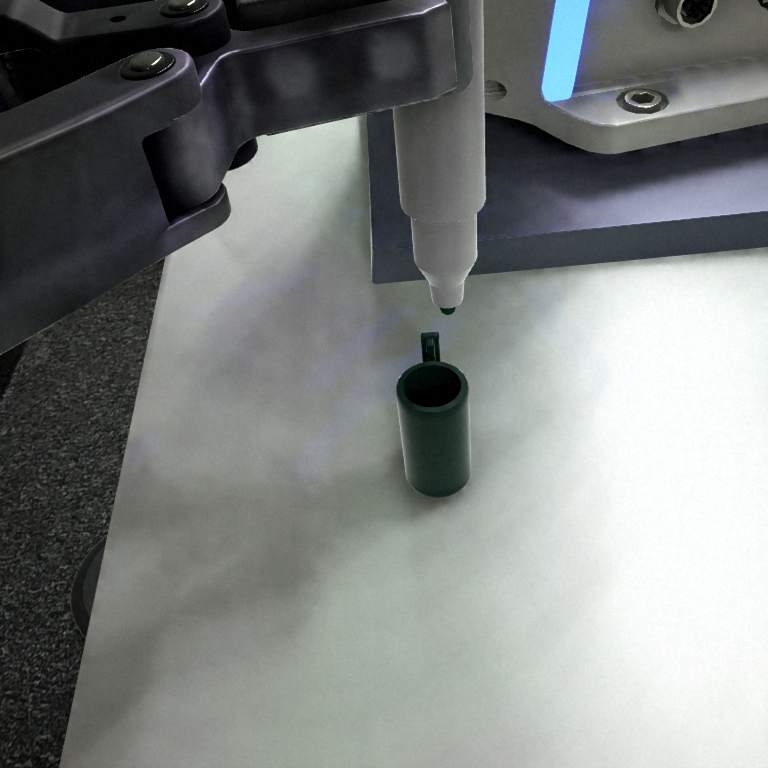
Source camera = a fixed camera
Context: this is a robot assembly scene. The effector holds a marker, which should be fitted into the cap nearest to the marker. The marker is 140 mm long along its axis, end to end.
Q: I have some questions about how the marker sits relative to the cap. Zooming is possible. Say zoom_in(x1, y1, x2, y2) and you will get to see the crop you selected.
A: zoom_in(320, 200, 590, 470)
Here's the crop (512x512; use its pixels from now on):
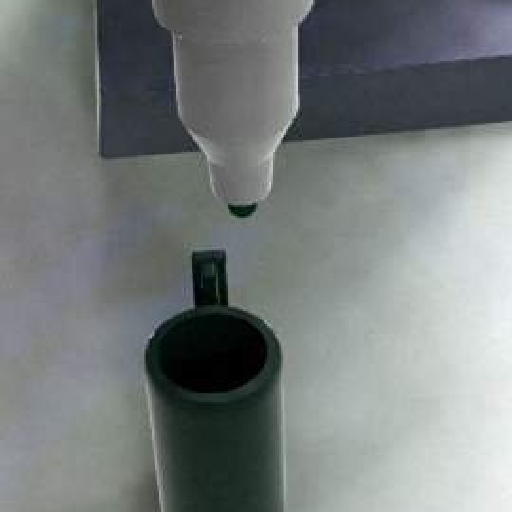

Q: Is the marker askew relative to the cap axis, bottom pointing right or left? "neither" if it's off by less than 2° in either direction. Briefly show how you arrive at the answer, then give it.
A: Bottom at [242, 213]
20 mm back along its center line: [236, 76]
If it were straight, that would be at [236, 78]
The difference has a component of 0.7 px right
At about 8.9 px/mm, that's 0.7 / 8.9 = 0.1 mm
Its back end leans asin(0.1 / 20) = 0° that way
Answer: neither

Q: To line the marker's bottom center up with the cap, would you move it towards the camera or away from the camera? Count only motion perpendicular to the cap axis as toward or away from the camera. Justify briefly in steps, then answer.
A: Bottom at [242, 213], cap at [212, 352]
Gap along the axis ≈ 16.5 mm
Pushed straight in, it lands at [247, 311]
Its miss has a component of 39.1 px away from the camera
Scale that way ≈ 5.52 px/mm
Offset = 39.1 / 5.52 = 7.1 mm
Answer: Towards
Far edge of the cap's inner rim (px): [210, 314]
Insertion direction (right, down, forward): [0.09, 0.70, 0.70]
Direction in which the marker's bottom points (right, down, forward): [0.09, 0.71, 0.69]
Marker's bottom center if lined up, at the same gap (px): [205, 255]
